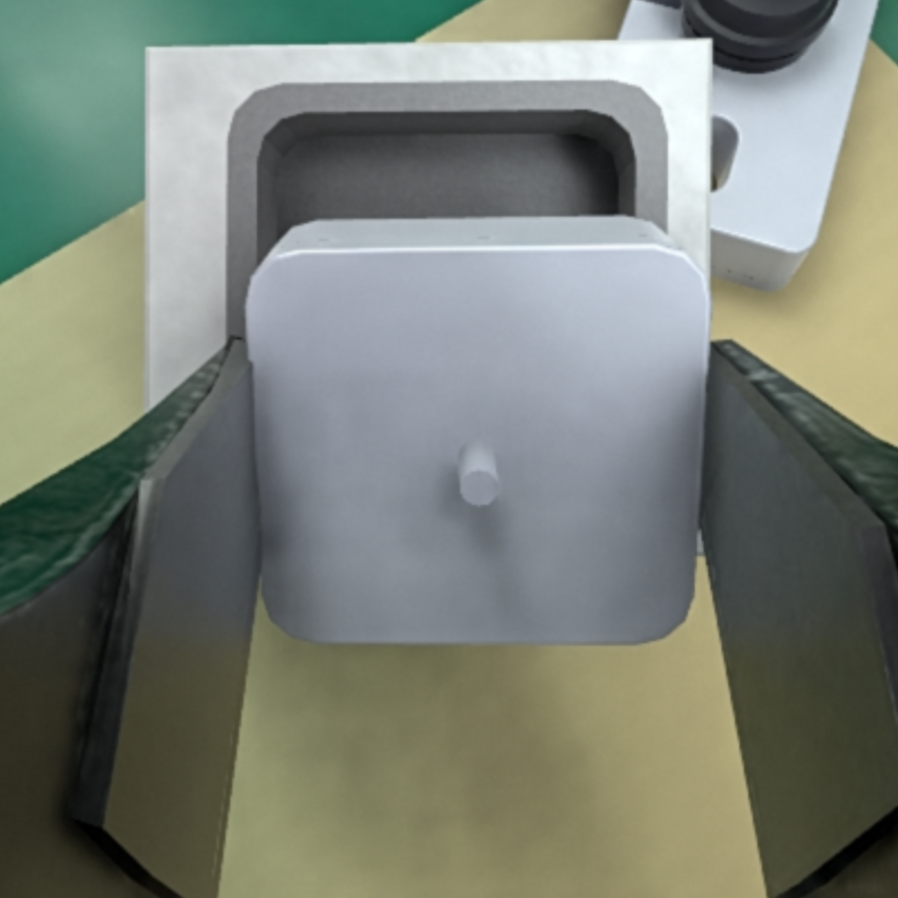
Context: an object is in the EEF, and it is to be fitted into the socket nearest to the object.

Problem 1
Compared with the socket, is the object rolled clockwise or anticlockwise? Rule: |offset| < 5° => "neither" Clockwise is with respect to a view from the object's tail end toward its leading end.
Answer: neither
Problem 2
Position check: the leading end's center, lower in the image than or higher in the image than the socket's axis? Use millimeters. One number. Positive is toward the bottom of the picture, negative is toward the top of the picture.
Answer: +16.3
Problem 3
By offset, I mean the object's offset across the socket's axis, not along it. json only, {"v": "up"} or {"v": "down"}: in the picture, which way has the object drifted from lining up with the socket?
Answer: {"v": "down"}
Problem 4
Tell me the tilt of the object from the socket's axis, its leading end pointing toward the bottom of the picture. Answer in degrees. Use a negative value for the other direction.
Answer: -15
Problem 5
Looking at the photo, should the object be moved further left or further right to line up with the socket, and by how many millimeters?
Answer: Further left, 4.0 mm
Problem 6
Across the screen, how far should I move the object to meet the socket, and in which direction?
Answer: 4.0 mm to the left
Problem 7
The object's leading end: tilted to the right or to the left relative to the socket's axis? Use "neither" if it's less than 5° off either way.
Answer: neither
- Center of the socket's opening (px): x=443, y=290
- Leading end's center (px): x=470, y=403
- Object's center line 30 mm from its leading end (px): x=479, y=484
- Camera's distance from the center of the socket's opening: 16.8 cm
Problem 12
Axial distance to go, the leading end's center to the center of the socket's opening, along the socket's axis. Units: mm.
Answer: Can't tell exactly from nearly end-on: about 0 to 14 mm. A side view would help.
